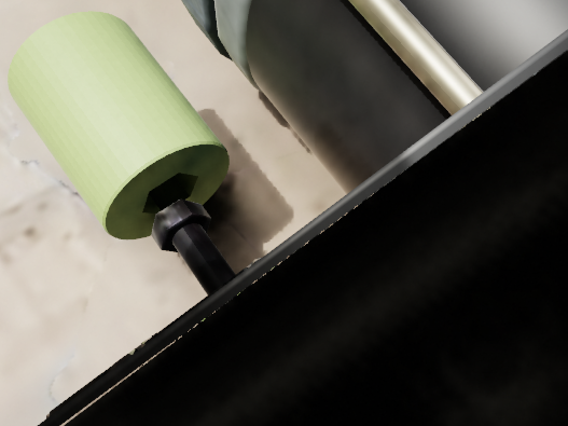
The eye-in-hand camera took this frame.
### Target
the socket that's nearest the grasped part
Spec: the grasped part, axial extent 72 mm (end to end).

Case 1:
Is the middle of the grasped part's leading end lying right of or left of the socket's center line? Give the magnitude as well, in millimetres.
2.3 mm left

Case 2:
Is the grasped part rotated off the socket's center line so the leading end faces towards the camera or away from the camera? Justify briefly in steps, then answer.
If it were straight, the grasped part would be seen about 66° from end-on
It's seen about 56° from end-on
Its tail end leans 66 - 56 = 10° towards the camera, so its leading end points away from the camera
So: Away

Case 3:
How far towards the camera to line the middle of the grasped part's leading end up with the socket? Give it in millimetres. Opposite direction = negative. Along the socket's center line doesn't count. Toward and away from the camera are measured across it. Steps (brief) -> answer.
Leading end at (175, 218), socket at (170, 194)
Gap along the axis ≈ 3.8 mm
Pushed straight in, it lands at (166, 205)
Its miss has a component of 7.1 px away from the camera
Scale that way ≈ 1.96 px/mm
Offset = 7.1 / 1.96 = 3.6 mm
So: 3.6
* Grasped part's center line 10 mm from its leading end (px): (197, 249)
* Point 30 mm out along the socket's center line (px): (248, 298)
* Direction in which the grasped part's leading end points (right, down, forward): [-0.58, -0.72, 0.38]
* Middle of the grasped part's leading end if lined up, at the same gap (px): (180, 206)
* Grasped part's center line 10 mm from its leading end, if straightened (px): (200, 251)
